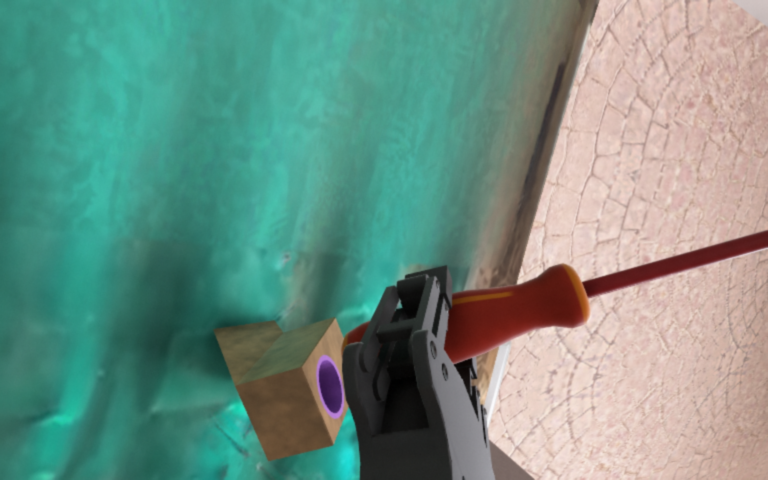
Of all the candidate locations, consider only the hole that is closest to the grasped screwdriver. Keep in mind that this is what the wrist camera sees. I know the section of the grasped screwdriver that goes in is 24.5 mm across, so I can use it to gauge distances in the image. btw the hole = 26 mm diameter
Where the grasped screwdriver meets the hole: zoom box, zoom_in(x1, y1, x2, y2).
zoom_in(180, 30, 630, 480)
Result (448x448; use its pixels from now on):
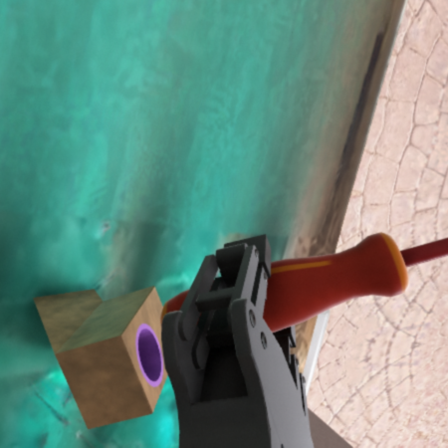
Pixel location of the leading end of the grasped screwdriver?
(164, 326)
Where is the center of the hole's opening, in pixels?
(150, 354)
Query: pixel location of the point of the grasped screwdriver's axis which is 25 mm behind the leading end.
(218, 310)
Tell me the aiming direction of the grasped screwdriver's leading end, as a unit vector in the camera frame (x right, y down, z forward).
[-0.93, 0.31, 0.18]
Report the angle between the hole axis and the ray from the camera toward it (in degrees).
66.8
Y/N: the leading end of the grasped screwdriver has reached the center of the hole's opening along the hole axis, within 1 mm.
no
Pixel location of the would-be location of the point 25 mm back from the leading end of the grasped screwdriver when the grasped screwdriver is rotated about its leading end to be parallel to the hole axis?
(218, 310)
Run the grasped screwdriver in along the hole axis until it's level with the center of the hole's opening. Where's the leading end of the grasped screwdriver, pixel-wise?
(117, 339)
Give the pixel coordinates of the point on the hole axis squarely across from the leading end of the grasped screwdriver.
(191, 343)
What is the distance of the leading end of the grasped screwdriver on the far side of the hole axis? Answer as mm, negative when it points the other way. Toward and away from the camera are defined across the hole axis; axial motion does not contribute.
-31.5
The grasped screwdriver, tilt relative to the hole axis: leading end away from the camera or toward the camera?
toward
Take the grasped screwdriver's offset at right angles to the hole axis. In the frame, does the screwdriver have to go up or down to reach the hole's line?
It has to go down in the frame.
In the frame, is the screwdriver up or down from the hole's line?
It's up from the line in the frame.
